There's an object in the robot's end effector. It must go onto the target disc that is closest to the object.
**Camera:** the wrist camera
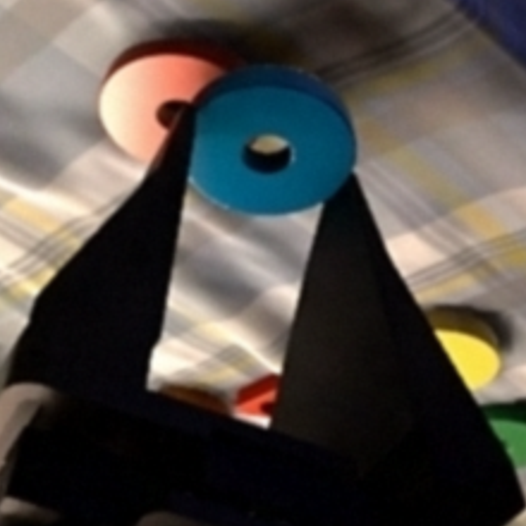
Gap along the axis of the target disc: 6.2 mm
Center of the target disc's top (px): (179, 117)
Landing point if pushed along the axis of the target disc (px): (268, 116)

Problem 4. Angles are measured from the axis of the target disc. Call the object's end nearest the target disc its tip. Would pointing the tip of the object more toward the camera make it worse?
No

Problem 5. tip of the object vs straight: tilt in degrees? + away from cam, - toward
+5°
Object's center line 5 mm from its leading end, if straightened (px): (266, 147)
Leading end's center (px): (267, 133)

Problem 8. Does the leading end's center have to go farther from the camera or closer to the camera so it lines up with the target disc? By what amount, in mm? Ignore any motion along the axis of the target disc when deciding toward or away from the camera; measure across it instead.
Farther, 4.7 mm

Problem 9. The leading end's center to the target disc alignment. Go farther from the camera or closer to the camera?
Farther

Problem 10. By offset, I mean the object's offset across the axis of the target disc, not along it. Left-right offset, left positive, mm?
-23.8 mm

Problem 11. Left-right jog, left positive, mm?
23.8 mm
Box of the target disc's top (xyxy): [98, 53, 262, 172]

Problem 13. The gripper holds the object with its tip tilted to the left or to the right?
The tip is tilted to the left.

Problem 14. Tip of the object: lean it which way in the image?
Right
